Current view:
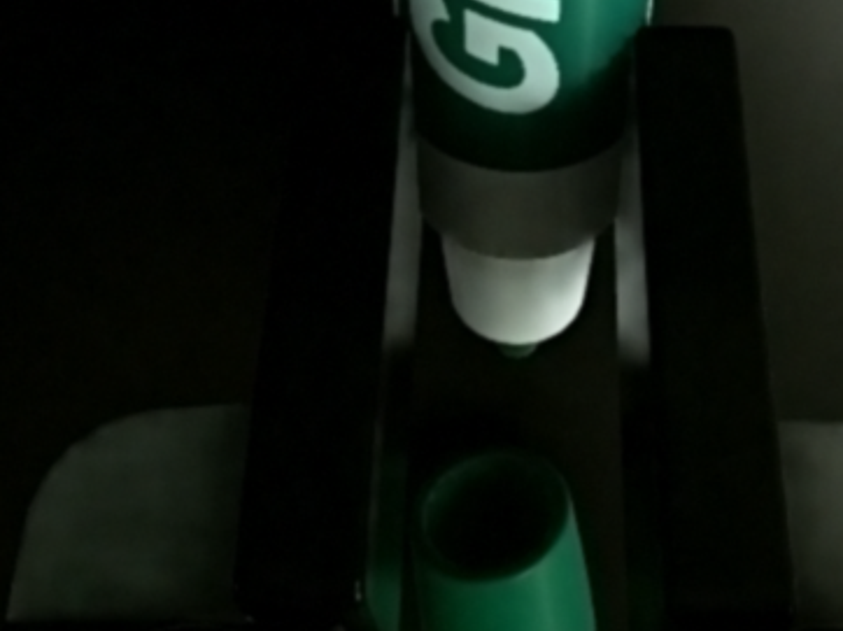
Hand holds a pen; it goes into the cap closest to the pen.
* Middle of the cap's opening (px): [488, 510]
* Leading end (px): [516, 343]
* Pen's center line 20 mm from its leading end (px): [518, 185]
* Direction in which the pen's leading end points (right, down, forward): [0.00, 0.77, 0.64]
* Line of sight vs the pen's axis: 37°
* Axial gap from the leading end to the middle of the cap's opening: 0.0251 m
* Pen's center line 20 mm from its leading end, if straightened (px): [478, 169]
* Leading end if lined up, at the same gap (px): [443, 335]
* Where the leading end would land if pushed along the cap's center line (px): [554, 521]

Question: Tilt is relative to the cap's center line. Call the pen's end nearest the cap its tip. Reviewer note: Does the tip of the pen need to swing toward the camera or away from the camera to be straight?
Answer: The tip needs to swing 8° toward the camera.

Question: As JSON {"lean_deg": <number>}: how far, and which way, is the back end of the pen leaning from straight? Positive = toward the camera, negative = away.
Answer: {"lean_deg": 8}

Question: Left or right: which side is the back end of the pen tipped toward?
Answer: Right

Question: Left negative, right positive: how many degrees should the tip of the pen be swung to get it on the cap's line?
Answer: 8°

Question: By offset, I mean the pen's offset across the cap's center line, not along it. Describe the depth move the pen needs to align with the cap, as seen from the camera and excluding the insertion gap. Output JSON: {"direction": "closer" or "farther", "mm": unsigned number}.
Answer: {"direction": "farther", "mm": 3.2}

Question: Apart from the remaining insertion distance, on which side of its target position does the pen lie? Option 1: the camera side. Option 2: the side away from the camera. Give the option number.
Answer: 1

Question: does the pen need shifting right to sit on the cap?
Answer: no
